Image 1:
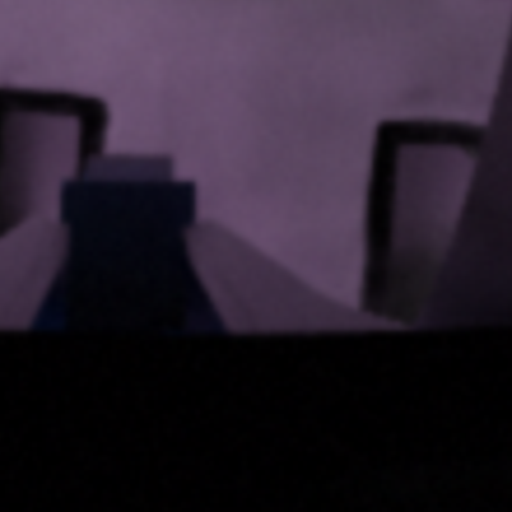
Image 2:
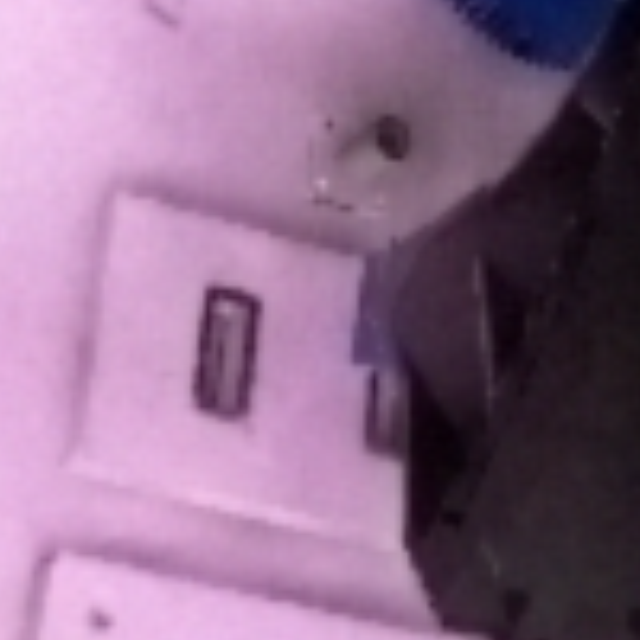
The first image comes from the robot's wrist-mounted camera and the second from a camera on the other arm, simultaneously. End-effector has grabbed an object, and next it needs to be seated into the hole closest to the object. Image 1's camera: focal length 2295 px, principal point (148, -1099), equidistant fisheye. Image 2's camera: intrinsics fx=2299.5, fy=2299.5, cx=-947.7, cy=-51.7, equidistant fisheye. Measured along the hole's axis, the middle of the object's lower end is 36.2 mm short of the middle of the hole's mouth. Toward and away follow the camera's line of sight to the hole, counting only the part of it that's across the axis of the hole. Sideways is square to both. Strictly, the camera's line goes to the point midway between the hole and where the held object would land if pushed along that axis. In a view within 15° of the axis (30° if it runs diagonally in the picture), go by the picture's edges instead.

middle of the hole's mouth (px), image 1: (31, 215)
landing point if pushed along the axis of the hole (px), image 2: (270, 367)
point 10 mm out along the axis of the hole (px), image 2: (252, 338)
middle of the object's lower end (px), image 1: (129, 268)
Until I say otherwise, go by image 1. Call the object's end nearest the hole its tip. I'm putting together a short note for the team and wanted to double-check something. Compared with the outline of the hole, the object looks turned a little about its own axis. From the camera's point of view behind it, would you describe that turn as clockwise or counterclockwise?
Counterclockwise
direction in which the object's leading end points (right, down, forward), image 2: [0.06, 0.18, 0.98]
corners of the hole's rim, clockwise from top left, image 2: (214, 295), (250, 305), (237, 411), (201, 401)
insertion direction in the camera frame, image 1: [0.00, 0.47, 0.88]
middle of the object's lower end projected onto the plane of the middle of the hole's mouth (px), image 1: (133, 229)
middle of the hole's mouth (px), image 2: (226, 353)
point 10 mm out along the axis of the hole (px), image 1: (25, 223)
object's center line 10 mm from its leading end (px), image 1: (127, 312)
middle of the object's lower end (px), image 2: (373, 312)
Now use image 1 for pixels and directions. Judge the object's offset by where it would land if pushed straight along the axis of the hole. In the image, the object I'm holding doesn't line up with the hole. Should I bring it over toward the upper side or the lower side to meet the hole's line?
upper
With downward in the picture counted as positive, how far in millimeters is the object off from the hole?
+1 mm
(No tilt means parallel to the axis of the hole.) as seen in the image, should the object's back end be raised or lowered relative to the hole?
it should be raised.
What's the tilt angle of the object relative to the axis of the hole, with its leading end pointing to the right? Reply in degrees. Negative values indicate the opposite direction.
0.5
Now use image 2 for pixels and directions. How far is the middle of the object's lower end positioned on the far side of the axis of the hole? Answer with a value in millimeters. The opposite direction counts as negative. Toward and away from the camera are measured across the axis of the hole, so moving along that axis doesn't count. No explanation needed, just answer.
7
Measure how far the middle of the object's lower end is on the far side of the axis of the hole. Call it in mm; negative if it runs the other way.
7
